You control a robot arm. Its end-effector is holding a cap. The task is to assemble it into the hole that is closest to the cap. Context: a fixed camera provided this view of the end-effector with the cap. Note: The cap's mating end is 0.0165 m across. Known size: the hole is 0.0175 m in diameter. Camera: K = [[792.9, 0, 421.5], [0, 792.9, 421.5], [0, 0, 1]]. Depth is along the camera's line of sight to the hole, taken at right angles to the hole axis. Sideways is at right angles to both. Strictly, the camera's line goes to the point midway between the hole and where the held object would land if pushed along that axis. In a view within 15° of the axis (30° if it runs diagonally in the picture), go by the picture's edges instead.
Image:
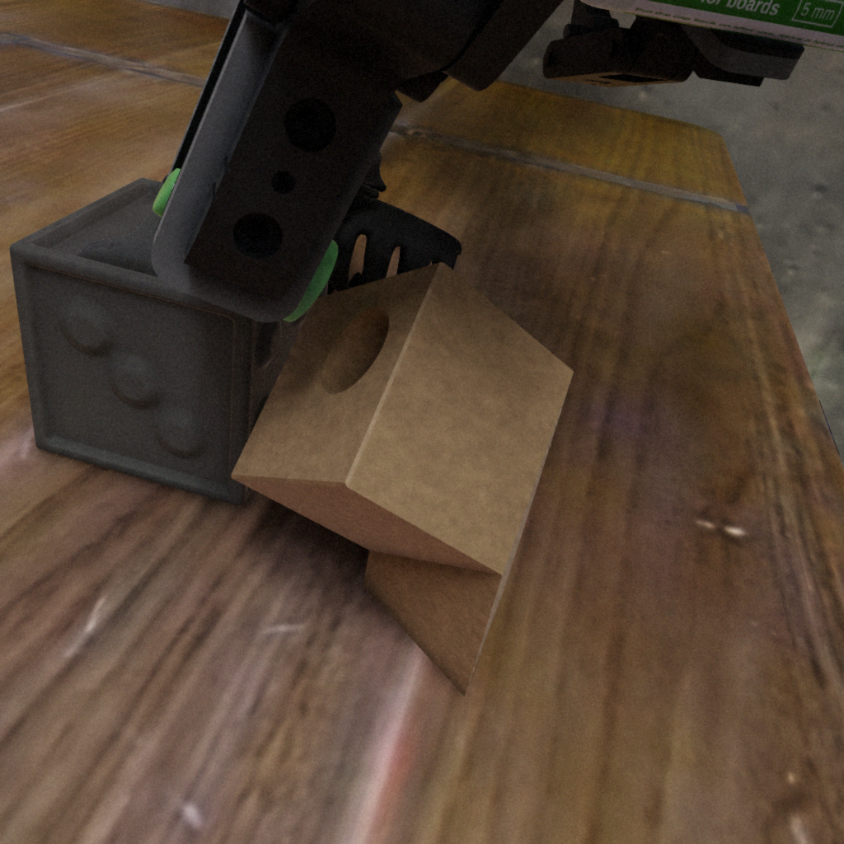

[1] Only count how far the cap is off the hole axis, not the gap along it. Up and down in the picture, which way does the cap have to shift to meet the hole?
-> Down
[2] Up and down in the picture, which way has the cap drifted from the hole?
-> Up
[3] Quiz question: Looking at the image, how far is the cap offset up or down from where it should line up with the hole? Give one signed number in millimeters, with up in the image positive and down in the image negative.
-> +5.2 mm
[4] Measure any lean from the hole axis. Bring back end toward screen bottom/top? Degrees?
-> Toward screen top, 3°
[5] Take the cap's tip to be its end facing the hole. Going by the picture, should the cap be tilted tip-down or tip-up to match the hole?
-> tip-down
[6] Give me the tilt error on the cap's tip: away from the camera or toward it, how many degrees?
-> Toward the camera, 3°
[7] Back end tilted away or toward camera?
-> away
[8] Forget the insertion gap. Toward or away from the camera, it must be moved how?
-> Toward the camera
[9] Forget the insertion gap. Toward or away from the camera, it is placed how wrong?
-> Too far away from the camera
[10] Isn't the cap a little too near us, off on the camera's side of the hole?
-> No
